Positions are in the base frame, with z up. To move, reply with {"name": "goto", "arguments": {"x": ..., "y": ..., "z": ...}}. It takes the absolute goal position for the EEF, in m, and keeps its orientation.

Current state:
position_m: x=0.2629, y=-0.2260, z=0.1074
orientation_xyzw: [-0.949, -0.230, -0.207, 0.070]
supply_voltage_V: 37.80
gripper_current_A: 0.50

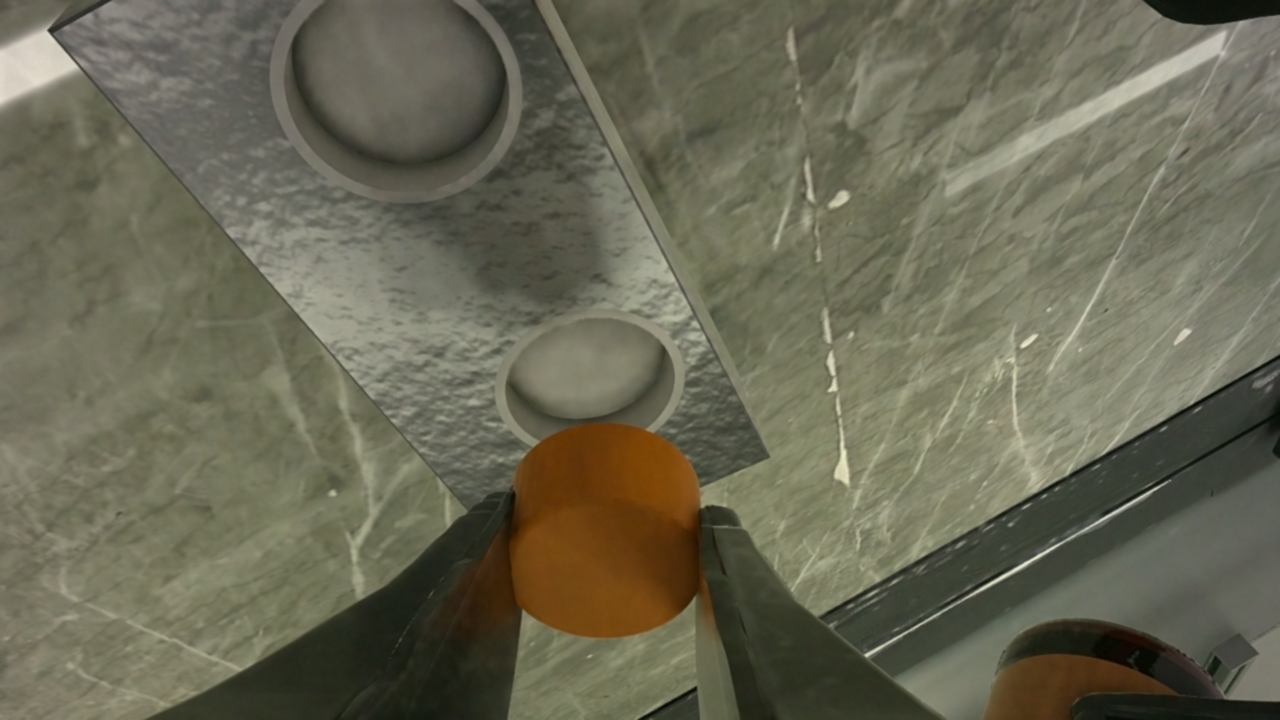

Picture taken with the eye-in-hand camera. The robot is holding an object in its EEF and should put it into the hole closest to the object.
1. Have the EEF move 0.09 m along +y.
{"name": "goto", "arguments": {"x": 0.2629, "y": -0.1360, "z": 0.1074}}
